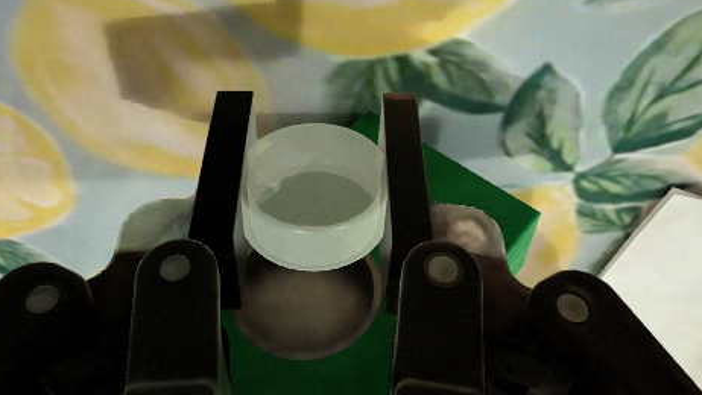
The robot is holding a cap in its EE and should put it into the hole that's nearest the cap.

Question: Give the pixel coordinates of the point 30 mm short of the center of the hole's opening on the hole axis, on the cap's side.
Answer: (300, 204)

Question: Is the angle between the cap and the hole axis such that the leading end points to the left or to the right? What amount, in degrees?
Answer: 1 degree left

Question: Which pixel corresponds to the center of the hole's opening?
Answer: (304, 286)

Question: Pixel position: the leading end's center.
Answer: (314, 215)

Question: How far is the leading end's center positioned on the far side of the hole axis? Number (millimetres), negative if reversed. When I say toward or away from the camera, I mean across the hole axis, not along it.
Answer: -3

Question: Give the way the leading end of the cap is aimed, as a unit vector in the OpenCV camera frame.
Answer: [-0.02, 0.77, 0.64]

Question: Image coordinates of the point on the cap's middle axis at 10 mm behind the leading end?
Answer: (314, 177)

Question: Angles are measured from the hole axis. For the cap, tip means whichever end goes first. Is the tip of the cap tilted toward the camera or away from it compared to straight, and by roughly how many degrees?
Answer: Toward the camera, 7°

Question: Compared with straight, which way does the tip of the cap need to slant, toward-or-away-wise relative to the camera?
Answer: Away from the camera

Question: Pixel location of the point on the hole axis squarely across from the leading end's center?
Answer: (300, 204)

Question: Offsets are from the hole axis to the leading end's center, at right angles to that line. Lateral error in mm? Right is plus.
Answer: 3 mm

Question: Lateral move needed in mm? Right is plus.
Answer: -3 mm

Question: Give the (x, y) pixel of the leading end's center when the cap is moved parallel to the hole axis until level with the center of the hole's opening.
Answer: (316, 297)

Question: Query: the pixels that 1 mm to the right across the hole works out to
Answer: 4.5
